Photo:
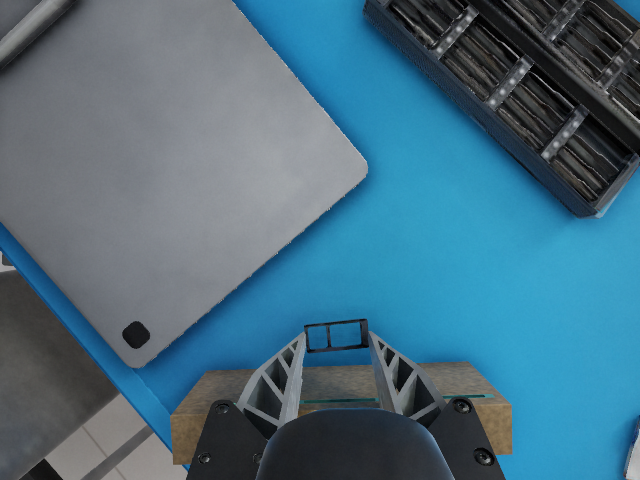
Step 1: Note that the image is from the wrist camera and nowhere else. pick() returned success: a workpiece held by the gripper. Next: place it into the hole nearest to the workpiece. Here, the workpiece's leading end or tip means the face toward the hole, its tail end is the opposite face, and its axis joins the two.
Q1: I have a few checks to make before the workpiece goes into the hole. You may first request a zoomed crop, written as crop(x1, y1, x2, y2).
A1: crop(270, 300, 410, 440)
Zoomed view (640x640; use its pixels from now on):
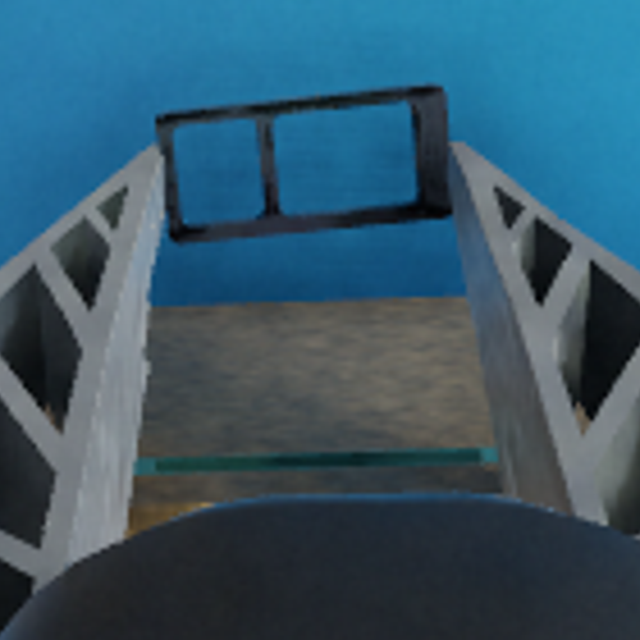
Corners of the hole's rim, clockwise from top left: (155, 459), (481, 448), (484, 461), (153, 472)
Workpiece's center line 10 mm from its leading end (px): (308, 136)
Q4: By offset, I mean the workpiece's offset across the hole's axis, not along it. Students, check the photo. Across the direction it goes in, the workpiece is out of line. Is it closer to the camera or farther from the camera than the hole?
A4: Farther
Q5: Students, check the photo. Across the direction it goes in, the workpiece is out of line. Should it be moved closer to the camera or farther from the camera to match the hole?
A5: Closer
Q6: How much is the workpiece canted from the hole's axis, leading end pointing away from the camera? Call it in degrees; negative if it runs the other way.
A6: +0.6
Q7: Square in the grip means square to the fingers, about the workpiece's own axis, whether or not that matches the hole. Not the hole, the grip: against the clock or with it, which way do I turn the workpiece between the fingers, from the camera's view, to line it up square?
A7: with
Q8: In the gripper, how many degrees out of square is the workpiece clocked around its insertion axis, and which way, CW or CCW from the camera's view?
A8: 9.4° CCW
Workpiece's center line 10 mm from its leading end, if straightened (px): (308, 135)
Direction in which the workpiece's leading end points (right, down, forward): [0.05, 1.00, 0.06]
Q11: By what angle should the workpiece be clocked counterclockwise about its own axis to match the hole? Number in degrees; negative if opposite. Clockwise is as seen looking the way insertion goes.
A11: -8.8
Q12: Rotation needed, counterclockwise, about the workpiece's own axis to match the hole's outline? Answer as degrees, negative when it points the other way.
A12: -8.8
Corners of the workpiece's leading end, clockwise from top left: (168, 241), (451, 213), (455, 217), (169, 245)
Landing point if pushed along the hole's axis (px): (319, 402)
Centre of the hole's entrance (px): (318, 460)
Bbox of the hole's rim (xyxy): [153, 448, 484, 472]
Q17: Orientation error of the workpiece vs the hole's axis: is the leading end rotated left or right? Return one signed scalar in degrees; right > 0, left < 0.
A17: +0.4
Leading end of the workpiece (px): (312, 229)
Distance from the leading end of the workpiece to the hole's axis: 13 mm
